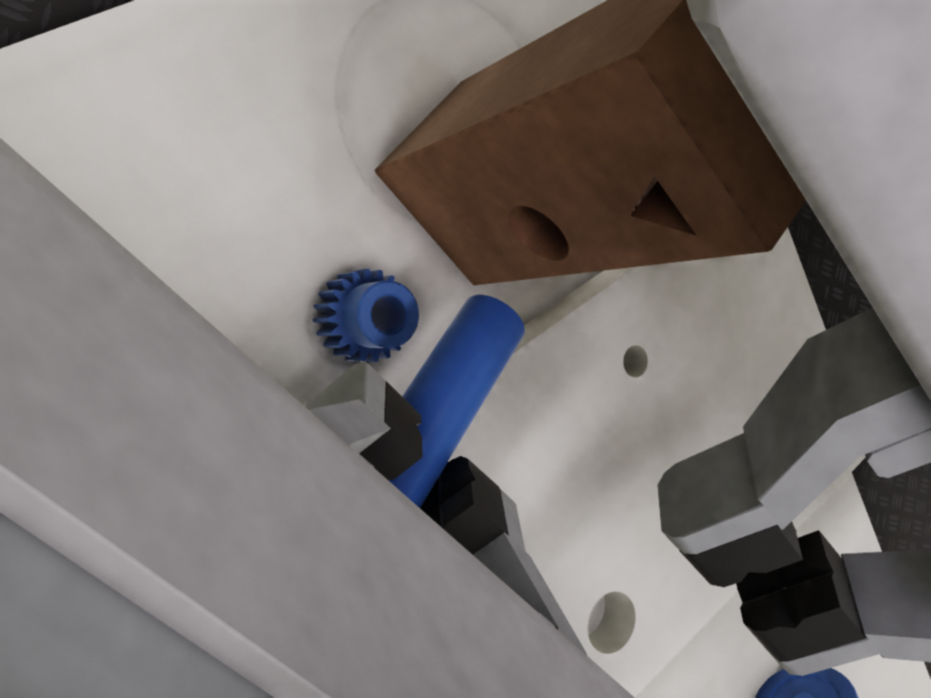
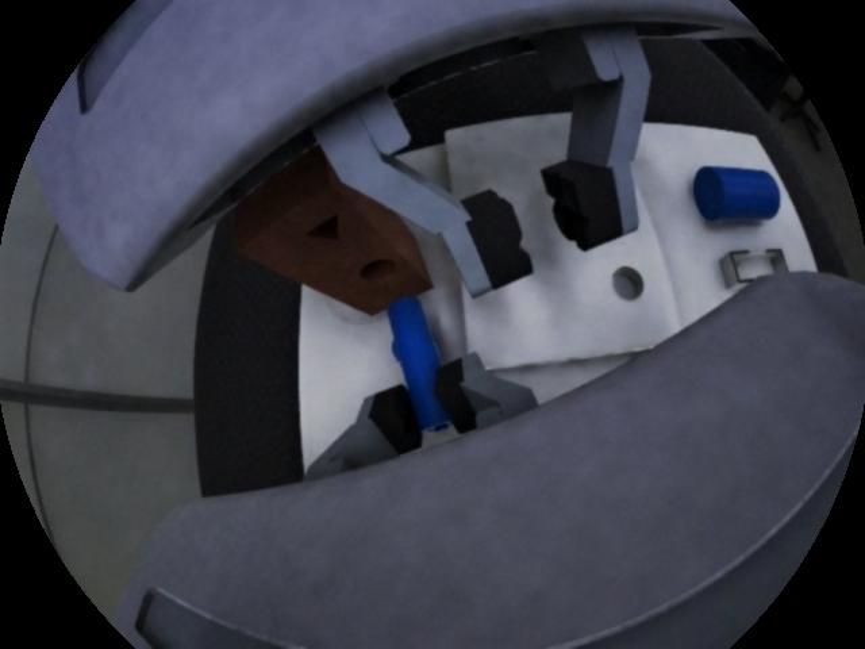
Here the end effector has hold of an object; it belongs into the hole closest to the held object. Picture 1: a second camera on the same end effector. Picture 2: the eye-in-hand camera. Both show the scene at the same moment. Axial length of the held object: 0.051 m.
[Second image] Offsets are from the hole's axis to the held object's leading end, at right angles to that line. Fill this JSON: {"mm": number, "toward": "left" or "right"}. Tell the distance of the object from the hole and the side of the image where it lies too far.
{"mm": 5.7, "toward": "right"}
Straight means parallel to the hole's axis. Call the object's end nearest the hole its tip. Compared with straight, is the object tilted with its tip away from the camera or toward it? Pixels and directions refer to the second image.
It's tilted with its tip away from the camera.
